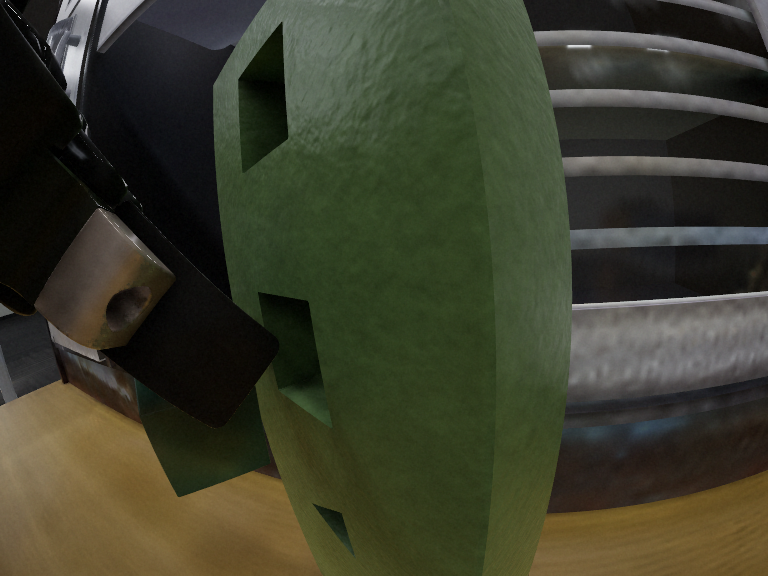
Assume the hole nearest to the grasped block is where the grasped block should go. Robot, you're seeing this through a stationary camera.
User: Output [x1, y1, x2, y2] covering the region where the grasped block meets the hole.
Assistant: [130, 230, 400, 500]
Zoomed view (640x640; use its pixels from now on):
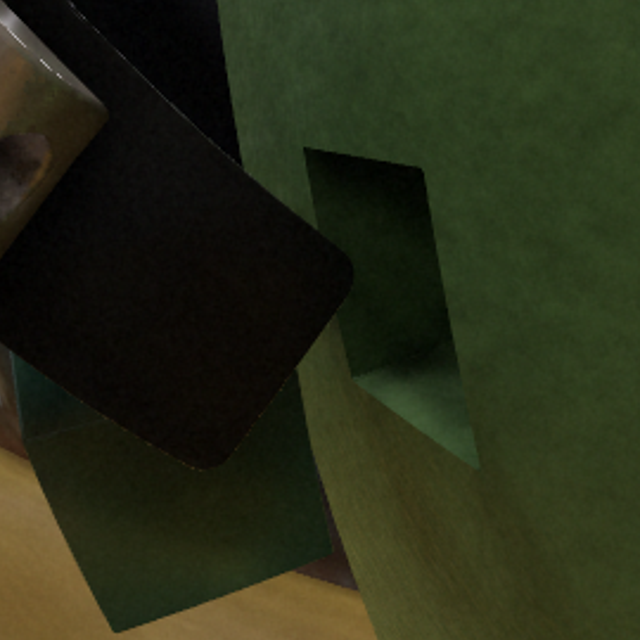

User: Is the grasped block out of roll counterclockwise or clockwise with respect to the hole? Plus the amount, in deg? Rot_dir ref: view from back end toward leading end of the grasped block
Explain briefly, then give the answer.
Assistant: Across its leading end, its midline runs from [251, 298] to [288, 484]
Matched to the hole, that would run from [243, 288] to [298, 497]
So it's rolled about 13° clockwise
Answer: 13 degrees clockwise

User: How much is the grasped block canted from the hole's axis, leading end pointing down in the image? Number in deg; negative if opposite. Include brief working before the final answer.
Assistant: Leading end at [270, 399]
20 mm back along its center line: [95, 452]
If it were straight, that would be at [96, 457]
The difference has a component of 5.2 px up in the image
At about 10.06 px/mm, that's 5.2 / 10.06 = 0.5 mm
Its back end leans asin(0.5 / 20) = 1° that way, so its leading end points down in the image
Answer: +1

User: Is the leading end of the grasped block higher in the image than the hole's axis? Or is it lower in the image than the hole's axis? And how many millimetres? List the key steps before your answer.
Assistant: Leading end at [270, 399], hole at [379, 296]
Gap along the axis ≈ 11.0 mm
Pushed straight in, it lands at [358, 367]
Its miss has a component of 60.1 px down in the image
Scale that way ≈ 9.64 px/mm
Offset = 60.1 / 9.64 = 6.2 mm
Answer: 6.2 mm lower

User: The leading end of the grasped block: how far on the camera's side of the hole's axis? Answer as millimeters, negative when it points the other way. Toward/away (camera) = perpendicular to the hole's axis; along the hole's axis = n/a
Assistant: -13.9

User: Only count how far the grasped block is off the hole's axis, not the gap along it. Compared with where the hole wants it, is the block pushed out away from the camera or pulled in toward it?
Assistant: Pushed out

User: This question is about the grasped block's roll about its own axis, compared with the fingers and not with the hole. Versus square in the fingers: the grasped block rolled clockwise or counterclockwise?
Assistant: clockwise

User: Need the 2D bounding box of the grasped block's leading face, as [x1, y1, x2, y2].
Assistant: [217, 248, 335, 554]

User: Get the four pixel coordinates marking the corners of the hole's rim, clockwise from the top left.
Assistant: [302, 146], [423, 167], [481, 472], [352, 380]

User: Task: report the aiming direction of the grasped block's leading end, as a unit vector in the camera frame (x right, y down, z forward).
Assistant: [0.75, -0.17, 0.64]

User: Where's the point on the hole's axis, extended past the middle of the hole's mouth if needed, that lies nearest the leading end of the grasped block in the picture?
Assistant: [275, 330]

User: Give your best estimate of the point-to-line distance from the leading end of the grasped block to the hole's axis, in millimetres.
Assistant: 15.2
